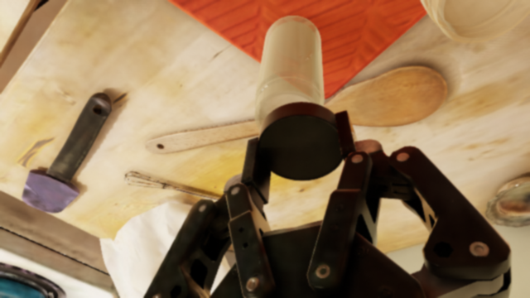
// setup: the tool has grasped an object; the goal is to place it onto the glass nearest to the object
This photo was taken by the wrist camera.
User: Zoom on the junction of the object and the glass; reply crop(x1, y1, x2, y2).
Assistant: crop(210, 40, 370, 200)
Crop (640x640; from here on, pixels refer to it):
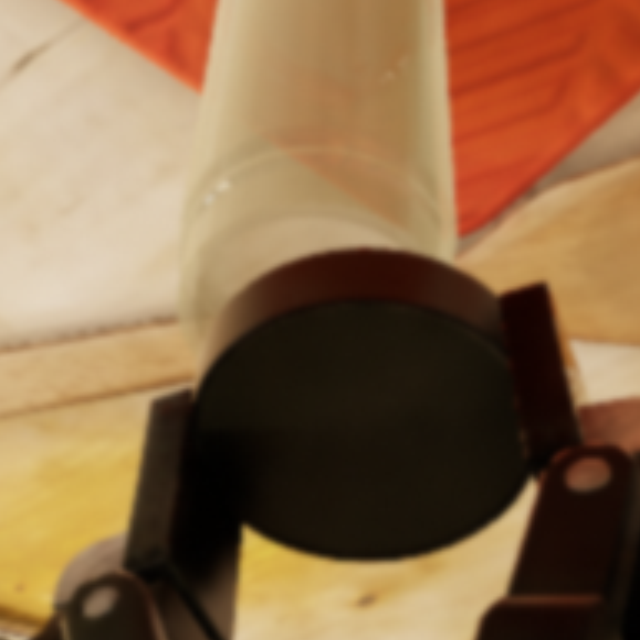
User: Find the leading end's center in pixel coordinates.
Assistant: (364,388)
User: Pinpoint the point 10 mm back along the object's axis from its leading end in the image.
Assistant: (363,432)
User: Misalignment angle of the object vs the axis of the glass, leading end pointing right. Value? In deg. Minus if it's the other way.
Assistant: 0
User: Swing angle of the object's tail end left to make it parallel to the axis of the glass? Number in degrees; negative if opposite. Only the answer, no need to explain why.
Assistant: 0
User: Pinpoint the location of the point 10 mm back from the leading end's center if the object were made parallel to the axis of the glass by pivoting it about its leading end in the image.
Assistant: (363,436)
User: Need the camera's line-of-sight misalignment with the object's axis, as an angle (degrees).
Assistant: 39
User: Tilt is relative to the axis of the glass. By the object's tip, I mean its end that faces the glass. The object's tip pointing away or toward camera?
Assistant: away
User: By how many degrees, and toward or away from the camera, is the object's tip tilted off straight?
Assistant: 4 degrees, away from the camera.
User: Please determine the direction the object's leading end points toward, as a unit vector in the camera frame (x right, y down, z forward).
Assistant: [0.09, -0.66, 0.75]
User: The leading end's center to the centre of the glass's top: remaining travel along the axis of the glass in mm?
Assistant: 21.4 mm
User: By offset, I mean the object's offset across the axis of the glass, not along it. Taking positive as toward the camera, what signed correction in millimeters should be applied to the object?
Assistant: -4.0 mm
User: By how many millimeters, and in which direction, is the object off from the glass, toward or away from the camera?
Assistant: 4.0 mm toward the camera
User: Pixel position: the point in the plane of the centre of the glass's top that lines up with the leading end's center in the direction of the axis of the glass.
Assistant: (365,297)
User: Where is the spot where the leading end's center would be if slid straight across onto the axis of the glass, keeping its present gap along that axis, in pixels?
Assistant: (307,405)
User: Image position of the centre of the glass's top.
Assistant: (312,314)
